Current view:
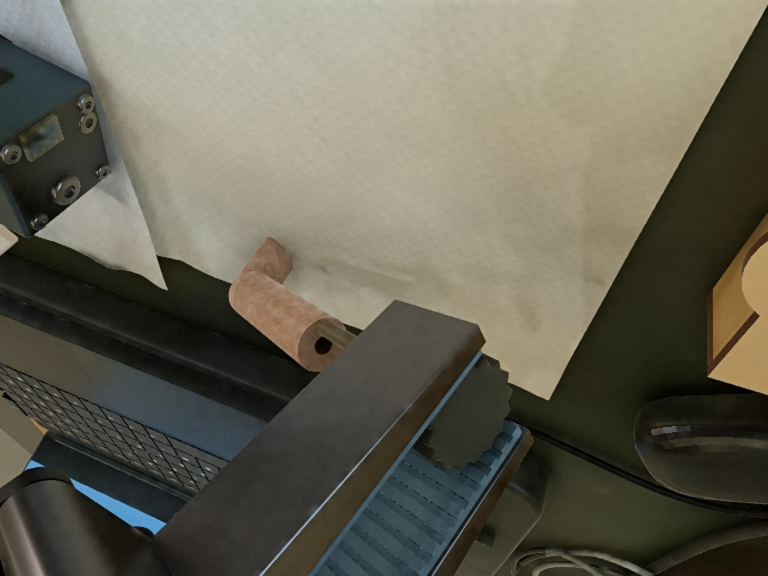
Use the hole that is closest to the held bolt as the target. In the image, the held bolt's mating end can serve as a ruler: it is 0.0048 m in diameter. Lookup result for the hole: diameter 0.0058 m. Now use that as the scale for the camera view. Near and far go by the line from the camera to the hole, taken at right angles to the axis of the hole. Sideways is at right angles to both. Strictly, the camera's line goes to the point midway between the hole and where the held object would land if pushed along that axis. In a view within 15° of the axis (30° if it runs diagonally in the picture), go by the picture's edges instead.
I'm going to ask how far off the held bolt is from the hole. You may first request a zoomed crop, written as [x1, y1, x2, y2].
[280, 270, 390, 380]
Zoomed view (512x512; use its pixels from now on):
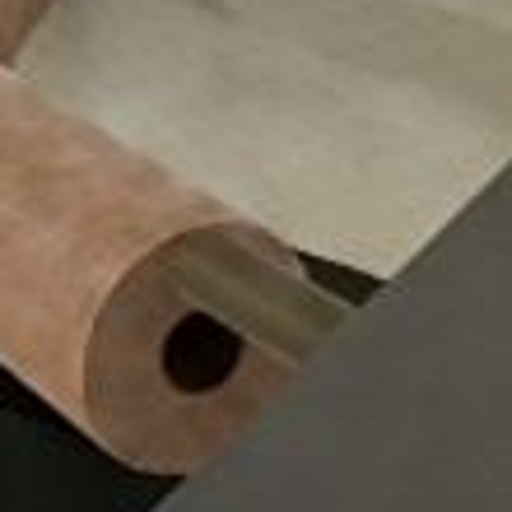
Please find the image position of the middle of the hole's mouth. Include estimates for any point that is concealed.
(203, 350)
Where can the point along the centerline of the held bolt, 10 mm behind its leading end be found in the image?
(288, 316)
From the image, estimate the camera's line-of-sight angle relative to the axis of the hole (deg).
37
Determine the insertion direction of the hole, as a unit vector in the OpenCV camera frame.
[-0.58, -0.27, 0.77]
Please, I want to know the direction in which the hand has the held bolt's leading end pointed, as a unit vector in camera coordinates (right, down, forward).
[-0.60, -0.25, 0.76]
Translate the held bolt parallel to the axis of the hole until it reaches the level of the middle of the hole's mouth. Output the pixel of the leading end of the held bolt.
(164, 239)
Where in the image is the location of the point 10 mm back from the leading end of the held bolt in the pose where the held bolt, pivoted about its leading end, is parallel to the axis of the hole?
(284, 319)
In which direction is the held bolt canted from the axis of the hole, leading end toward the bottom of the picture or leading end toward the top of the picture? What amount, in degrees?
2 degrees down
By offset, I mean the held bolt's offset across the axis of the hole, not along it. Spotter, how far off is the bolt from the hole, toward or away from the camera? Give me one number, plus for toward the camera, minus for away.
+7.5 mm
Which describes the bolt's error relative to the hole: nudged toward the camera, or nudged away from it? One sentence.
It's nudged toward the camera.
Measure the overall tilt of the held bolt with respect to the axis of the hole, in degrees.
2
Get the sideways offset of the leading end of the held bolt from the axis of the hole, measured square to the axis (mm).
8.7
